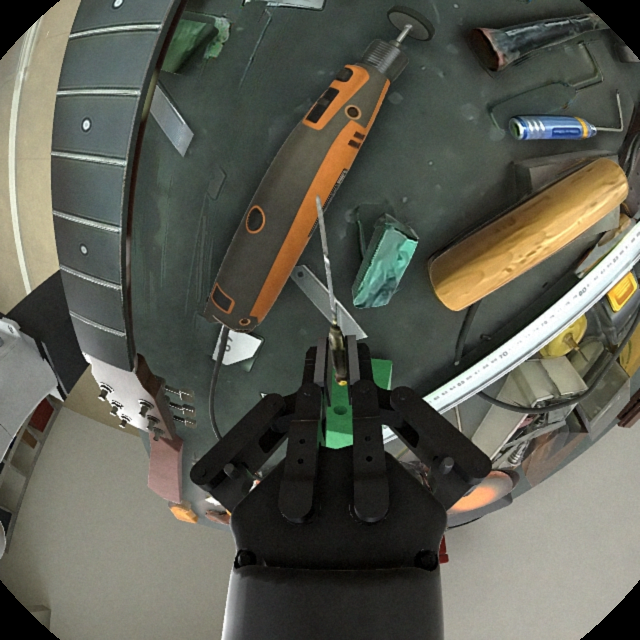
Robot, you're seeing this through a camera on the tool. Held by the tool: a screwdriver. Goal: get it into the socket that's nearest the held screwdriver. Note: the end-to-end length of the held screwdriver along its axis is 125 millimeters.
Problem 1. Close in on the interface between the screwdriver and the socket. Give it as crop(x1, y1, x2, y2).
crop(290, 330, 390, 430)
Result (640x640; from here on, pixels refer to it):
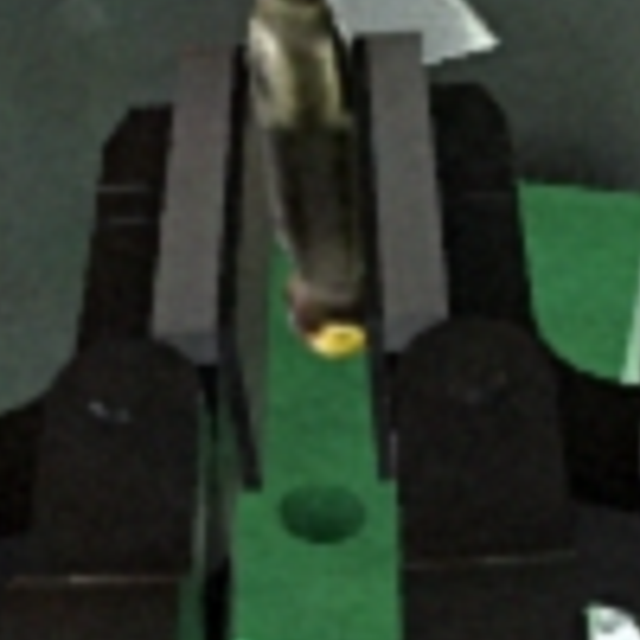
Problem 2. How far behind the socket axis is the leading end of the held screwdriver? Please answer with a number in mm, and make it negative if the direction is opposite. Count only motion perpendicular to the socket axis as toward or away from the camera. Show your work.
Leading end at (334, 333), socket at (321, 512)
Gap along the axis ≈ 32.3 mm
Pushed straight in, it lands at (351, 510)
Its miss has a component of 0.9 px toward the viewer
Scale that way ≈ 6.68 px/mm
Offset = 0.9 / 6.68 = 0.1 mm
=> -0.1
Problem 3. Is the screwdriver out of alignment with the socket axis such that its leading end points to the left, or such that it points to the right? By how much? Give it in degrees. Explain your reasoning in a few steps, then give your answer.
Leading end at (334, 333)
30 mm back along its center line: (310, 142)
If it were straight, that would be at (313, 125)
The difference has a component of 4.9 px to the left
At about 10.53 px/mm, that's 4.9 / 10.53 = 0.5 mm
Its rear end leans asin(0.5 / 30) = 1° that way, so its leading end points to the right
=> right, 1°
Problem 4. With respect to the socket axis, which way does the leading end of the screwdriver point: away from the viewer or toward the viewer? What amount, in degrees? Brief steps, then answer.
If it were straight, the screwdriver would be seen about 42° from end-on
It's seen about 37° from end-on
Its rear end leans 42 - 37 = 5° toward the viewer, so its leading end points away from the viewer
=> away, 5°
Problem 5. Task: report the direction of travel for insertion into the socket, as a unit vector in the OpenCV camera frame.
[0.12, 0.81, 0.58]
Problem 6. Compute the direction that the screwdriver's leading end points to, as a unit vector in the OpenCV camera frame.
[0.13, 0.76, 0.64]
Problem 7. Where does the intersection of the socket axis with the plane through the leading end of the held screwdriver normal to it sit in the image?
(301, 336)
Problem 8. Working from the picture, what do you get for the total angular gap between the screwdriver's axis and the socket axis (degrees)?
4°
